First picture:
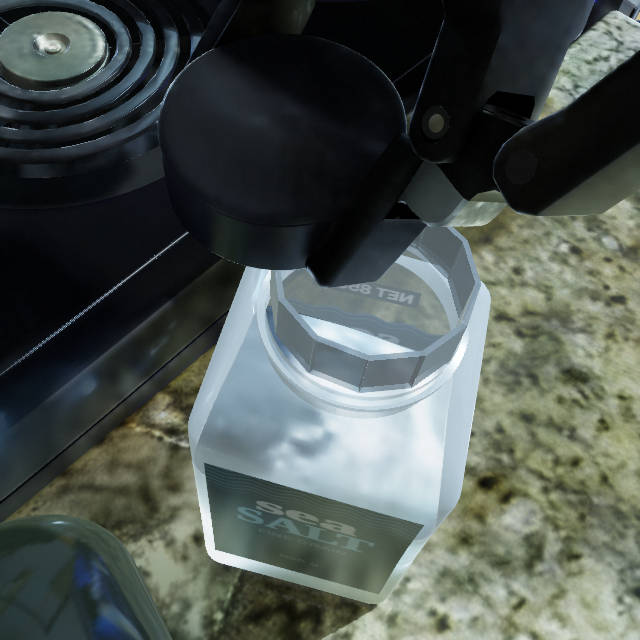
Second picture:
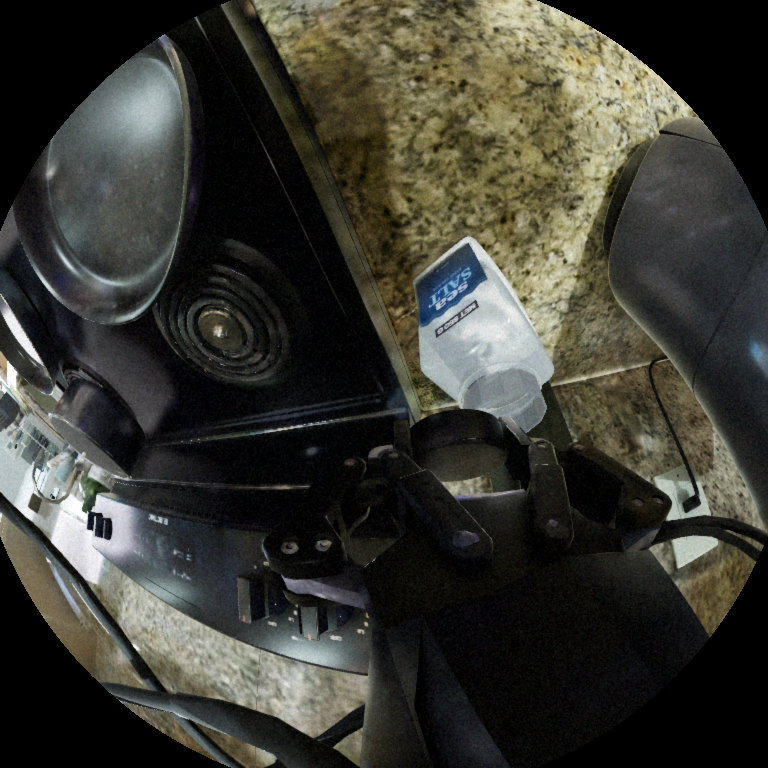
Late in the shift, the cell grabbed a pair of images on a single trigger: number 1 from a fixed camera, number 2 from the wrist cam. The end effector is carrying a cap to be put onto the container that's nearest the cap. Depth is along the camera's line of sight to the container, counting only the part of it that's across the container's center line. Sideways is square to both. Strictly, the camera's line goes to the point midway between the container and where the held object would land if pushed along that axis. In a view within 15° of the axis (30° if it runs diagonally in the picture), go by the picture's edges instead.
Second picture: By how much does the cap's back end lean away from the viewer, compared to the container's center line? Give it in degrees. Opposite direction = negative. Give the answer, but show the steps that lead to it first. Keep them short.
If it were straight, the cap would be seen about 58° from end-on
It's seen about 63° from end-on
Its back end leans 63 - 58 = 5° away from the viewer, so its leading end points toward the viewer
Answer: 5
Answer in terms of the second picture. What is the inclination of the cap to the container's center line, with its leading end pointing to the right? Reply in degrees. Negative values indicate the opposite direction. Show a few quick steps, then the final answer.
Leading end at [454, 435]
10 mm back along its center line: [456, 450]
If it were straight, that would be at [456, 450]
The difference has a component of 0.2 px to the left
At about 1.8 px/mm, that's 0.2 / 1.8 = 0.1 mm
Its back end leans asin(0.1 / 10) = 1° that way, so its leading end points to the right
Answer: 1
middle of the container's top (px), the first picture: [377, 268]
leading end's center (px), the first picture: [282, 175]
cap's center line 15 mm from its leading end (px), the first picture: [282, 131]
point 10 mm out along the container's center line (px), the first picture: [384, 242]
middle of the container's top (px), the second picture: [507, 418]
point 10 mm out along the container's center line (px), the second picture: [511, 433]
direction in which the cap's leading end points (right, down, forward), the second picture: [0.02, -0.78, 0.62]
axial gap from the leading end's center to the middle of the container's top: 5.4 mm
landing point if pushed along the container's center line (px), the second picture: [453, 427]
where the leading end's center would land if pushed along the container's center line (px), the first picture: [281, 189]
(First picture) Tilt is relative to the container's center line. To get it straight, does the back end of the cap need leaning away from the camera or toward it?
Away from the camera
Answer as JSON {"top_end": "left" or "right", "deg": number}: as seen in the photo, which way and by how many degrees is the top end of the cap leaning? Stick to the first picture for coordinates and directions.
{"top_end": "left", "deg": 3}
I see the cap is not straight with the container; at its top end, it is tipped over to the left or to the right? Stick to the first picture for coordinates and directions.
It is tipped to the left.
